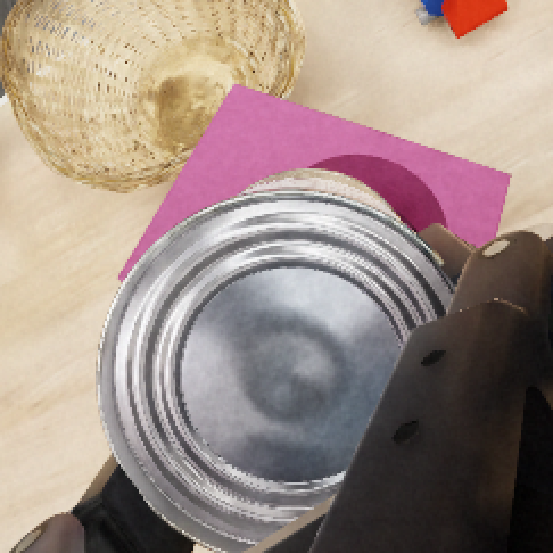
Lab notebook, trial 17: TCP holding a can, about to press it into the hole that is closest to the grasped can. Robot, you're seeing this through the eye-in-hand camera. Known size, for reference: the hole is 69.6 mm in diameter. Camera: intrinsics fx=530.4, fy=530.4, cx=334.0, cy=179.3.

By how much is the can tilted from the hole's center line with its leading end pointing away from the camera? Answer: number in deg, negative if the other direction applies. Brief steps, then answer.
Leading end at (308, 273)
50 mm back along its center line: (299, 331)
If it were straight, that would be at (306, 203)
The difference has a component of 115.6 px closer to the camera
At about 4.26 px/mm, that's 115.6 / 4.26 = 27.1 mm
Its rear end leans asin(27.1 / 50) = 33° that way, so its leading end points farther from the camera
Answer: 33

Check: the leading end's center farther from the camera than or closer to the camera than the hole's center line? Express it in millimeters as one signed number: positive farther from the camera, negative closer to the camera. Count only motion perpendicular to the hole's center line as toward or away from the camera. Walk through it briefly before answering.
Leading end at (308, 273), hole at (359, 231)
Gap along the axis ≈ 29.2 mm
Pushed straight in, it lands at (309, 299)
Its miss has a component of 73.4 px closer to the camera
Scale that way ≈ 2.55 px/mm
Offset = 73.4 / 2.55 = 28.8 mm
Answer: -28.8
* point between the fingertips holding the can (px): (317, 337)
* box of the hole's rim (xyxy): [269, 154, 448, 321]
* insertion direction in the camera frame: [-0.03, 0.48, 0.88]
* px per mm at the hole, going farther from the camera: 2.4
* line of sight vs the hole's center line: 24 deg
